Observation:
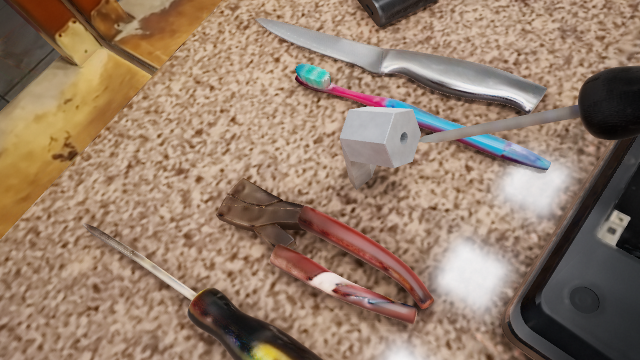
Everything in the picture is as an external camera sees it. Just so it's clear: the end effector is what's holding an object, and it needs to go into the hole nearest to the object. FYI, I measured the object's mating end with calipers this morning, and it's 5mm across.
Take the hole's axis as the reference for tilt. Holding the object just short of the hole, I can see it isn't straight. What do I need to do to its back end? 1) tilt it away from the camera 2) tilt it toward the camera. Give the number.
1
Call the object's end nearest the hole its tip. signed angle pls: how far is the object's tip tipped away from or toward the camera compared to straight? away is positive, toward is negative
+7°
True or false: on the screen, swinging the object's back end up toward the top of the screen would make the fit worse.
True
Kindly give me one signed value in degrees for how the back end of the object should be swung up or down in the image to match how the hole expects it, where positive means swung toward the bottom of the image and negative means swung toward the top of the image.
+14°
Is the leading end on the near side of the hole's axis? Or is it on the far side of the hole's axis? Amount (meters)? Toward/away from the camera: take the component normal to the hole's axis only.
0.0073 m to the far side
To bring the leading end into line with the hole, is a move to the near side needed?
yes
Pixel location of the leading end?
(419, 141)
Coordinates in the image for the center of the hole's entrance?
(404, 138)
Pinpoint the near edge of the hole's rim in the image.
(400, 138)
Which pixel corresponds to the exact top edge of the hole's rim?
(404, 131)
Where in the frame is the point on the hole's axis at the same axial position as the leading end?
(411, 139)
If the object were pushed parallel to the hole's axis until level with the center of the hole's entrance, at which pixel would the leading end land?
(411, 140)
